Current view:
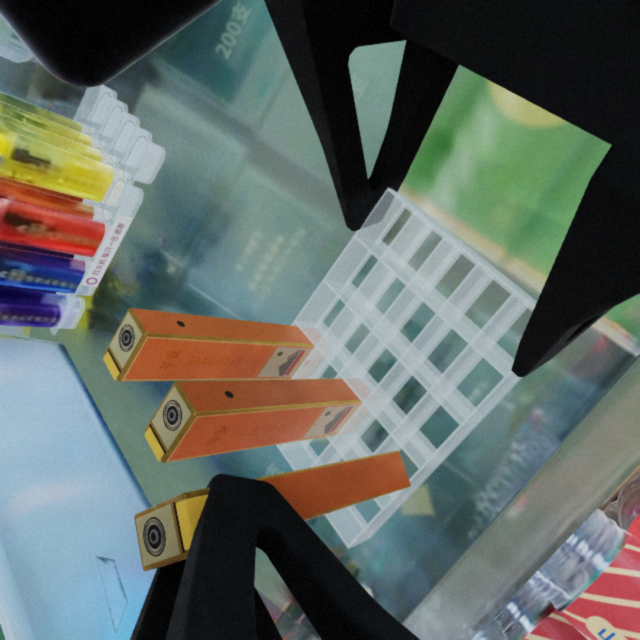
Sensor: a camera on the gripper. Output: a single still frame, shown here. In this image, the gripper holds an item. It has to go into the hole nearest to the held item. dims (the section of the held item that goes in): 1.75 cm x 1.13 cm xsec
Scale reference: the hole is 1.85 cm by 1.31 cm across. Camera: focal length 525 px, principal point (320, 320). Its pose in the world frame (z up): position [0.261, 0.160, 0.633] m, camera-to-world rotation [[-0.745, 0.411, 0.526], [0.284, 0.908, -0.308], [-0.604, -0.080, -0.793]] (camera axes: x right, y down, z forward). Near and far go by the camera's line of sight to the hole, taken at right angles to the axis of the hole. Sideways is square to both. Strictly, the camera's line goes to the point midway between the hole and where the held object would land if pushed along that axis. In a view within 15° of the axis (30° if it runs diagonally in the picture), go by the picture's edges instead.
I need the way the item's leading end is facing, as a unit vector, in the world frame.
[-0.01, 0.02, -1.00]
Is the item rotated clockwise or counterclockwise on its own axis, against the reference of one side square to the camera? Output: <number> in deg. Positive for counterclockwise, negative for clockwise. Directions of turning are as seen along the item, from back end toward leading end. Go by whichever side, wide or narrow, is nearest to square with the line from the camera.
3.9
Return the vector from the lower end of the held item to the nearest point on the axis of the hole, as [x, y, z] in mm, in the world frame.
[-0.2, -0.7, 0.0]
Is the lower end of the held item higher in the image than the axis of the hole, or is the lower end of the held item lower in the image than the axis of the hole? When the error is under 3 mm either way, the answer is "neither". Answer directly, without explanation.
neither
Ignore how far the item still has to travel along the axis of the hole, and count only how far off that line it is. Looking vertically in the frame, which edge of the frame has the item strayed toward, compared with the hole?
The bottom edge
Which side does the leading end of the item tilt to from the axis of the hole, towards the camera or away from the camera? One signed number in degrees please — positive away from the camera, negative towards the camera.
-0.8
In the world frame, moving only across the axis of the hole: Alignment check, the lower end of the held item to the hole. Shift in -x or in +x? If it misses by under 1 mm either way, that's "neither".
neither
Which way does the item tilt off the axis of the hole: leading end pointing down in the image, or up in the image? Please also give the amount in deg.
1.2° down
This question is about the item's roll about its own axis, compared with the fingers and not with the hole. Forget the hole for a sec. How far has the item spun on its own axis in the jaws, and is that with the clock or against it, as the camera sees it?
24.6 degrees with the clock
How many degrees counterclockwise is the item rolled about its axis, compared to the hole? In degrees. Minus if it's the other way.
-23.7
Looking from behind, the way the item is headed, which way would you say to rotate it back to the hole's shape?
Counterclockwise.
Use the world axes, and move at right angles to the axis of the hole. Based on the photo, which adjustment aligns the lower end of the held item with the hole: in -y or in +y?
-y
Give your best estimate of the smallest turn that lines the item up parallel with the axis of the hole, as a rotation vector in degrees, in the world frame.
[-1, -1, 0]
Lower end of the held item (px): (383, 475)
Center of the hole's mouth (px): (386, 472)
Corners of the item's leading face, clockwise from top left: (356, 466), (399, 449), (412, 486), (367, 501)
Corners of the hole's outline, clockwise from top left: (390, 436), (418, 469), (382, 507), (357, 475)
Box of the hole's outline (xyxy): [357, 436, 418, 507]
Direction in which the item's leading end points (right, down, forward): [0.62, 0.09, 0.78]
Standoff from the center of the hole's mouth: 2.4 mm
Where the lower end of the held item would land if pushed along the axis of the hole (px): (386, 474)
